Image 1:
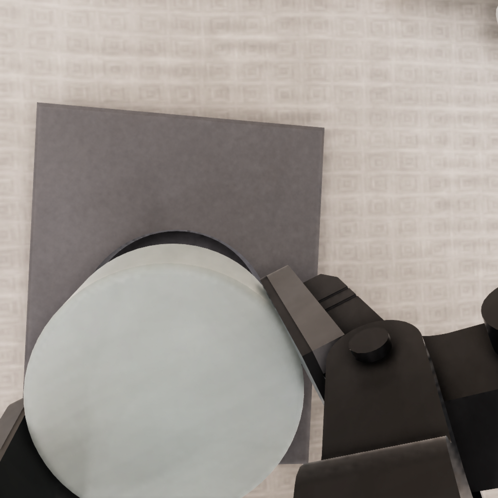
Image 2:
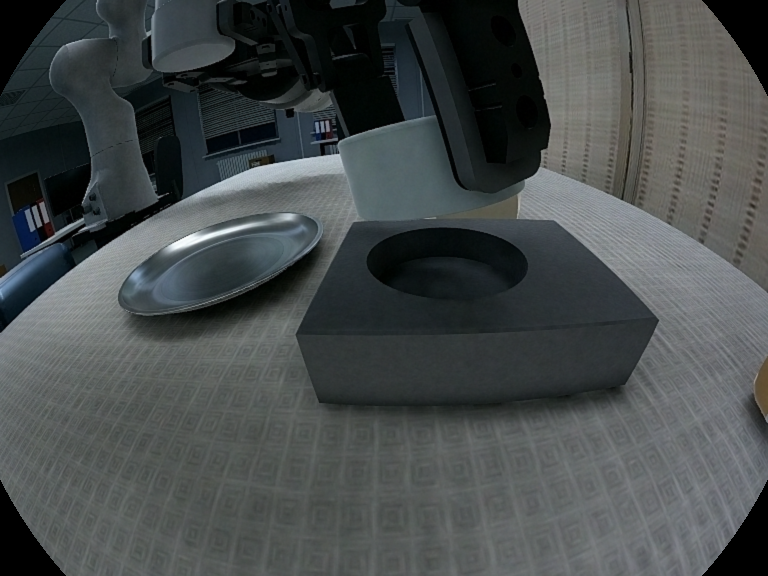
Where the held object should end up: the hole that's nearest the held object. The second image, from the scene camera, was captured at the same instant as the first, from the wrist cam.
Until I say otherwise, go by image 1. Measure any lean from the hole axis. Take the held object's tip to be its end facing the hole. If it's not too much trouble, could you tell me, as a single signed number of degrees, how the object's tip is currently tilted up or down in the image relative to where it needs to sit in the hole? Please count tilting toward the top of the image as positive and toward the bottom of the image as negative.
+10°
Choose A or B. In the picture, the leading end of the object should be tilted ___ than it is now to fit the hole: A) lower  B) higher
A
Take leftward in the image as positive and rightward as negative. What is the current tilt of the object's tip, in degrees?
-2°
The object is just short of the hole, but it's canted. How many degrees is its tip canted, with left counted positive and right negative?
-2°
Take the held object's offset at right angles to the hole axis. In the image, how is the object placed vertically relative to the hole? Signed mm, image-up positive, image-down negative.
-3 mm
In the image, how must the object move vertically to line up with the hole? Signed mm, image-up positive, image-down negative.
+3 mm
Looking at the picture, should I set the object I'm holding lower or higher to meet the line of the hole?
higher
